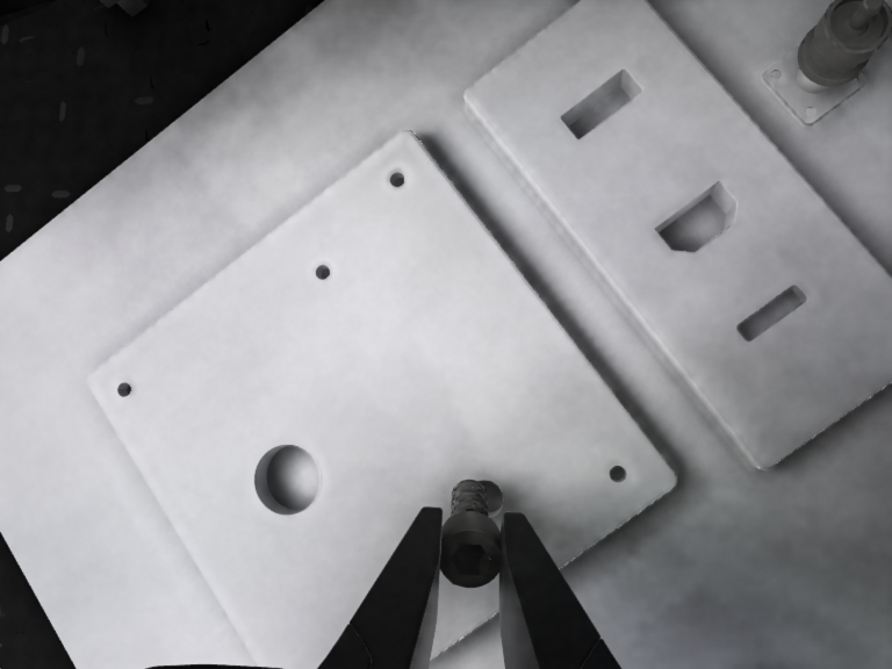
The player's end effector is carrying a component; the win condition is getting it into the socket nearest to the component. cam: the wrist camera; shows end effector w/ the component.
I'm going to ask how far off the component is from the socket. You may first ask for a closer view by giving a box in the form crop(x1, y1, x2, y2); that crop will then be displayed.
crop(420, 460, 540, 580)
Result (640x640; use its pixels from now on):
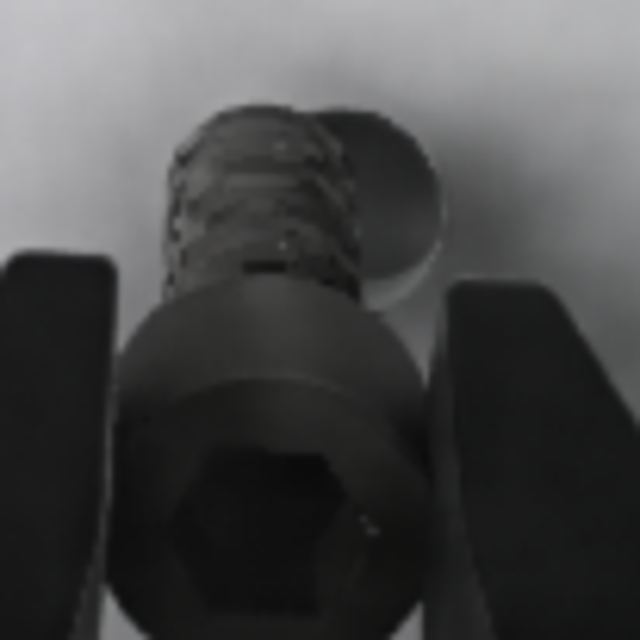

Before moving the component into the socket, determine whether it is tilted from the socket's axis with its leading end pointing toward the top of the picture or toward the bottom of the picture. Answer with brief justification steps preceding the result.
Leading end at (259, 183)
20 mm back along its center line: (264, 417)
If it were straight, that would be at (192, 250)
The difference has a component of 171.0 px toward the bottom of the picture
At about 26.54 px/mm, that's 171.0 / 26.54 = 6.4 mm
Its back end leans asin(6.4 / 20) = 19° that way, so its leading end points toward the top of the picture
Answer: Up

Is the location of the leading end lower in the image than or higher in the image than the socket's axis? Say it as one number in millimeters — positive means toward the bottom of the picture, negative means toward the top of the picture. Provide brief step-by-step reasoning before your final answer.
Leading end at (259, 183), socket at (342, 210)
Gap along the axis ≈ 3.8 mm
Pushed straight in, it lands at (270, 172)
Its miss has a component of 36.8 px toward the top of the picture
Scale that way ≈ 22.78 px/mm
Offset = 36.8 / 22.78 = 1.6 mm
Answer: -1.6

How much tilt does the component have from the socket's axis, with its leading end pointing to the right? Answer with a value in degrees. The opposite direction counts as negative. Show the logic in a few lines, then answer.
Leading end at (259, 183)
20 mm back along its center line: (264, 417)
If it were straight, that would be at (192, 250)
The difference has a component of 67.5 px to the right
At about 25.74 px/mm, that's 67.5 / 25.74 = 2.6 mm
Its back end leans asin(2.6 / 20) = 7° that way, so its leading end points to the left
Answer: -7
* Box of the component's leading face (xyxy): [166, 97, 352, 268]
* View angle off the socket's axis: 10°
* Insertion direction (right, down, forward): [0.16, 0.10, 0.98]
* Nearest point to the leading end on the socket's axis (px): (333, 222)
